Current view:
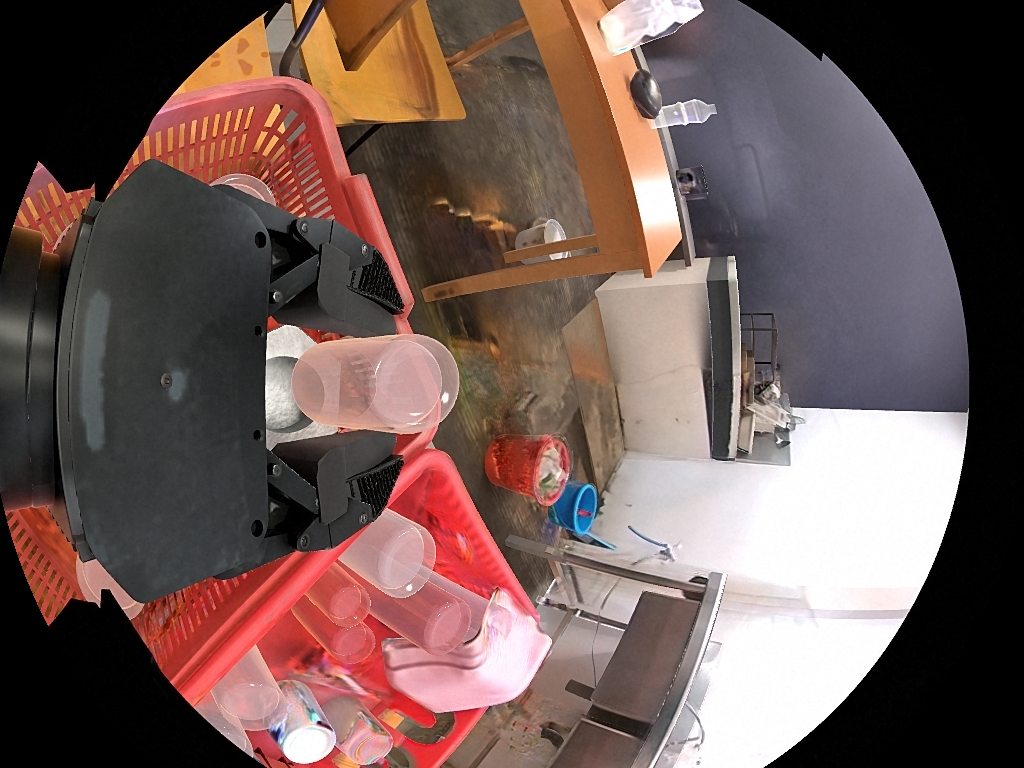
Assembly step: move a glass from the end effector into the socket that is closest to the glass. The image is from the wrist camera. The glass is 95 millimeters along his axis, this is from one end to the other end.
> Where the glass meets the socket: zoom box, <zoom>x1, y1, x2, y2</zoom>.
<zoom>170, 170, 510, 510</zoom>
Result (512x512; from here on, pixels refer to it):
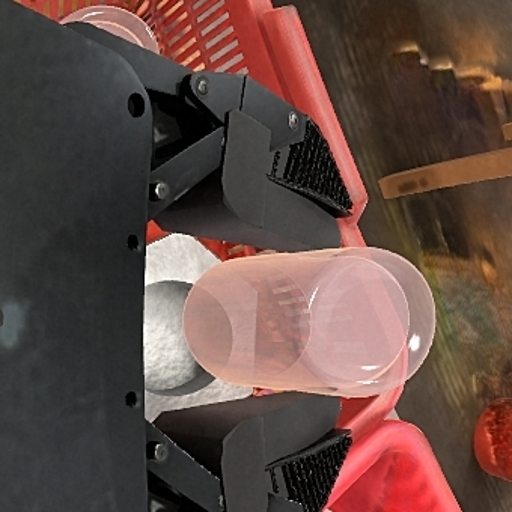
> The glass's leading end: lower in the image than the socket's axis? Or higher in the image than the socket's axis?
higher
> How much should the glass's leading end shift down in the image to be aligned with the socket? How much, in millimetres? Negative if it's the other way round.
11.9
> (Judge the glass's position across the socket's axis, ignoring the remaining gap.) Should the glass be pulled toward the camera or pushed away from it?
pulled
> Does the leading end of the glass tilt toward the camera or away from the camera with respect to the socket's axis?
away
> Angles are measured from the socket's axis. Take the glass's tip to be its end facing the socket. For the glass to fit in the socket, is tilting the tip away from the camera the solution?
No
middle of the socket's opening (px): (174, 338)
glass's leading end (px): (251, 321)
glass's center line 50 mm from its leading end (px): (305, 323)
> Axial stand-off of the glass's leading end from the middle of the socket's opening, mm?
Hard to tell at this size: roughly 48 to 78 mm. A closer look would settle it.
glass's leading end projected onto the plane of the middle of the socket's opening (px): (208, 318)
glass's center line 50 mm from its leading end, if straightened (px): (309, 324)
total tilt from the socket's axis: 2°
